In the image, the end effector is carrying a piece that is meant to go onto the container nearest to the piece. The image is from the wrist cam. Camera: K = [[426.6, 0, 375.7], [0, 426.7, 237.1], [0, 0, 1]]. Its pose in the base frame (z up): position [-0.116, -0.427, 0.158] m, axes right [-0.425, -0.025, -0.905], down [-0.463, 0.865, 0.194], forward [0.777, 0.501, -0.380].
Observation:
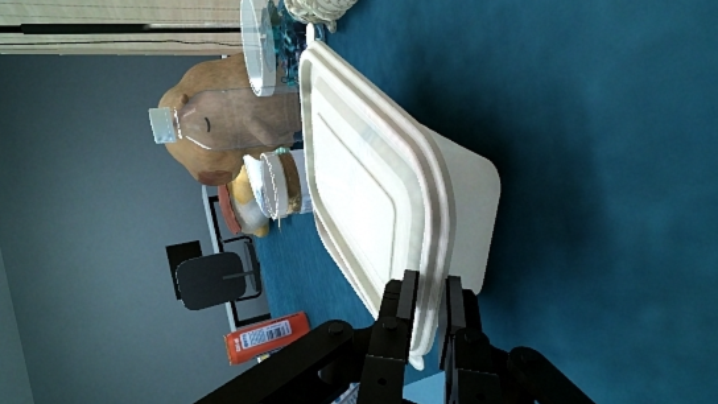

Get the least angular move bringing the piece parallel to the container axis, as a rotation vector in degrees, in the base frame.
[3, -1, 0]
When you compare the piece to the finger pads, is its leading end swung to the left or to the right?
Right
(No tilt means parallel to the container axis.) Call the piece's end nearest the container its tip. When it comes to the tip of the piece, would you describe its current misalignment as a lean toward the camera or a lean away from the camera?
Toward
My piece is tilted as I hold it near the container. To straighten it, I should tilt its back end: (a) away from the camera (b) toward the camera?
b
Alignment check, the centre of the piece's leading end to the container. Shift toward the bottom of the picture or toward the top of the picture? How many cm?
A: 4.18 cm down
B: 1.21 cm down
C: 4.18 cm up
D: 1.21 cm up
B
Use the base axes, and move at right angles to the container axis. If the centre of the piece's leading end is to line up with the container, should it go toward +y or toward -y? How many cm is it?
2.64 cm +y
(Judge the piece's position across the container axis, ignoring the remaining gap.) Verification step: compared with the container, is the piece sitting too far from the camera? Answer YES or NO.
NO
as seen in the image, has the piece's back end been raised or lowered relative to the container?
it's been lowered.
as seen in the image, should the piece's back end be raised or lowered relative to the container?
it should be raised.
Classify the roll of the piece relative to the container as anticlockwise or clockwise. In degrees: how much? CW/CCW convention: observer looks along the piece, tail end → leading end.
10 deg clockwise
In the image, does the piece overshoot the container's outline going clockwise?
Yes.
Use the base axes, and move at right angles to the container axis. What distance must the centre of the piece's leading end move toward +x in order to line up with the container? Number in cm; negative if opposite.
2.56
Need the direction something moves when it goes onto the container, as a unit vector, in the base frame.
[0.00, 0.00, -1.00]
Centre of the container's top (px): (353, 206)
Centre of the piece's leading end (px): (360, 185)
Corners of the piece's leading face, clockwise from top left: (305, 17), (474, 162), (424, 382), (315, 195)
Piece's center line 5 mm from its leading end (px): (352, 187)
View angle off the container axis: 70 deg
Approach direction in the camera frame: [0.90, -0.19, 0.38]
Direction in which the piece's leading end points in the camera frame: [0.91, -0.24, 0.34]
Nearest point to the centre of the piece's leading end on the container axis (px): (345, 208)
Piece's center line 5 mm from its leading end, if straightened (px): (352, 186)
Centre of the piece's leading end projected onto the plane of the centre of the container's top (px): (369, 184)
